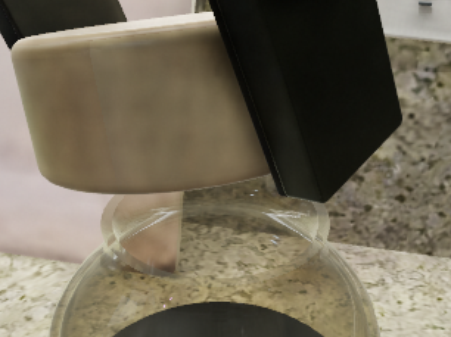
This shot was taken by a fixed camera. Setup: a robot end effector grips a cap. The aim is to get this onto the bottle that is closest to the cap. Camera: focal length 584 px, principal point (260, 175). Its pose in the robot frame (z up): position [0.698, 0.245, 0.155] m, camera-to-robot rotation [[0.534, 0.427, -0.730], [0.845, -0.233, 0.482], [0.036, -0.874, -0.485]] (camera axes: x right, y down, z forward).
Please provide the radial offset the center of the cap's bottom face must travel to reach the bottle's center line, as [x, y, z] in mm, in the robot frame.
[0.6, 3.6, 0.0]

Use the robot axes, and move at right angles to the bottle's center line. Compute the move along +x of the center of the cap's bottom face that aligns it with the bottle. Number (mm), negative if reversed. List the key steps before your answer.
Move right ≈ 3.5 mm, along [0.46, 0.89, 0.00]
Move farther from the camera ≈ 1.2 mm, along [-0.89, 0.46, 0.00]
x: 3.5 × 0.46 + 1.2 × -0.89 = 0.5 mm
=> 0.5

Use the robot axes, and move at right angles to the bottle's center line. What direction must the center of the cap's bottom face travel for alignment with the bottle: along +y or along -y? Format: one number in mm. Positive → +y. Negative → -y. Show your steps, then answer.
Move right ≈ 3.5 mm, along [0.46, 0.89, 0.00]
Move farther from the camera ≈ 1.2 mm, along [-0.89, 0.46, 0.00]
y: 3.5 × 0.89 + 1.2 × 0.46 = 3.7 mm
=> 3.7

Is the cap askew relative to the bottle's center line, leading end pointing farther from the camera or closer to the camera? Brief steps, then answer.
If it were straight, the cap would be seen about 64° from end-on
It's seen about 76° from end-on
Its rear end leans 76 - 64 = 12° farther from the camera, so its leading end points closer to the camera
=> Closer

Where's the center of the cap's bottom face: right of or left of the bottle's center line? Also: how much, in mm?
3.5 mm left

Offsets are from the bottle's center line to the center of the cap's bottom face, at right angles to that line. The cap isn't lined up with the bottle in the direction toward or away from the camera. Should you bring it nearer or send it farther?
Farther

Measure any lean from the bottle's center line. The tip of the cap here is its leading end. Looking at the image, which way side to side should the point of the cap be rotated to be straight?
Left

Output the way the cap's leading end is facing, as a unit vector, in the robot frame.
[0.24, 0.02, -0.97]
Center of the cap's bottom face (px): (196, 148)
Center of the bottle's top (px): (216, 213)
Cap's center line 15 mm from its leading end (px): (182, 58)
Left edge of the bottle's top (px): (100, 215)
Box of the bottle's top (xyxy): [99, 160, 331, 286]
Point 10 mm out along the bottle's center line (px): (216, 164)
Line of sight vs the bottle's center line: 57 degrees
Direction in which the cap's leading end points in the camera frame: [0.11, 0.95, 0.30]

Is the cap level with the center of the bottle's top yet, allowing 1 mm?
No
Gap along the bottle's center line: 13.8 mm
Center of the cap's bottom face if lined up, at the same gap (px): (216, 145)
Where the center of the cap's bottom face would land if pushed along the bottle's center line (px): (197, 217)
